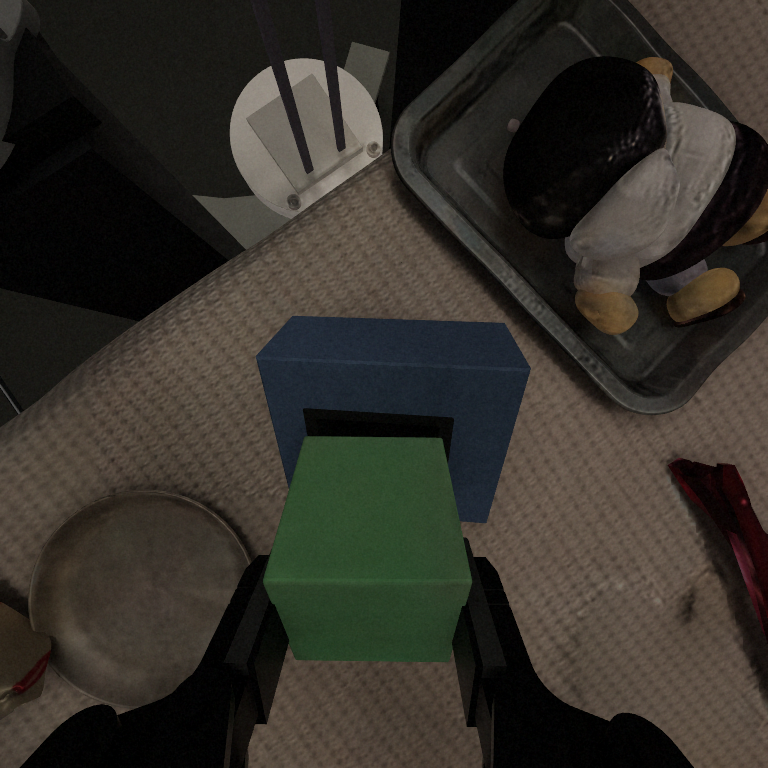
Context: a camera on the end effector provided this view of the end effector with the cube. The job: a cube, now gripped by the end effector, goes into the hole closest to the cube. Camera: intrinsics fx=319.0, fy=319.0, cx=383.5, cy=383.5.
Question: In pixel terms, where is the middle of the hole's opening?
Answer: (378, 466)

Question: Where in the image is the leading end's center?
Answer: (375, 482)

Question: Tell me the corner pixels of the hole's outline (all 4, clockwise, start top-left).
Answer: (316, 418), (440, 426), (430, 506), (328, 498)

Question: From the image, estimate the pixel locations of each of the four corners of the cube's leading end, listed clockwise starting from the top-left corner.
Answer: (304, 435), (443, 435), (433, 520), (320, 519)

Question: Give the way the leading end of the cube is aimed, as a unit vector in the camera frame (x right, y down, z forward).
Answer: [0.02, -0.55, 0.84]

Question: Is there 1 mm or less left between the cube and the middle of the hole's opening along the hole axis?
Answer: No

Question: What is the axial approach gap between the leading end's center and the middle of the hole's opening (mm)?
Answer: 15.1 mm

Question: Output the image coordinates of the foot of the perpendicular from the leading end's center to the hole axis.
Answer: (374, 493)

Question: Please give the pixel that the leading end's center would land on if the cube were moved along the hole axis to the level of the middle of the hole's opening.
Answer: (379, 454)

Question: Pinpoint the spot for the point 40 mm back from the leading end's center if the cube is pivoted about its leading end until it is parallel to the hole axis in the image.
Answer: (359, 589)

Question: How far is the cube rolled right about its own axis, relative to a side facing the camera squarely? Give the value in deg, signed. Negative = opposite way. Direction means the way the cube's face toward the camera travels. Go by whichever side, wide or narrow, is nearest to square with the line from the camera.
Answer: -3

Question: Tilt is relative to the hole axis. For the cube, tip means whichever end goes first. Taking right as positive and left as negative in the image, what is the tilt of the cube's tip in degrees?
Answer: -4°

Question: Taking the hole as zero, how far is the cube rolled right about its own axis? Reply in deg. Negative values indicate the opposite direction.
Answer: 0

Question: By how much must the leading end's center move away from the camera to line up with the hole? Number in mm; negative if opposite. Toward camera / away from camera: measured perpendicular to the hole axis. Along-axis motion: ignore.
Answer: 7.2

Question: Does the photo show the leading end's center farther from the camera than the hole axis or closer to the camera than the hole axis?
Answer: Closer
